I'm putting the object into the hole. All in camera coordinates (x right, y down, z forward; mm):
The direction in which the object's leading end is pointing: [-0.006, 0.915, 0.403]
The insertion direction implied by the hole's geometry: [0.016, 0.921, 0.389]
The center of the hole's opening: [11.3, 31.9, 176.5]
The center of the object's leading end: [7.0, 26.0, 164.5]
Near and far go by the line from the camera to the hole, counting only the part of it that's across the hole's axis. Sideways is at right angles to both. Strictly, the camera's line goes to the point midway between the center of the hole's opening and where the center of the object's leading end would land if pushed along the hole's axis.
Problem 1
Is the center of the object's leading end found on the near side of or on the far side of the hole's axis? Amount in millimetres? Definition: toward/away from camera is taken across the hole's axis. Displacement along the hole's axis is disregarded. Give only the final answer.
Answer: 8.9 mm to the near side
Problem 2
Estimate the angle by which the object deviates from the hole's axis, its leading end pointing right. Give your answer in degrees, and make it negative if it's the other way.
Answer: -1
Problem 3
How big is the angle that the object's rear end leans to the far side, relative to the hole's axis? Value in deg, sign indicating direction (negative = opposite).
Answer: -1
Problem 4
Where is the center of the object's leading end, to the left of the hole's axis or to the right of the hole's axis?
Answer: left
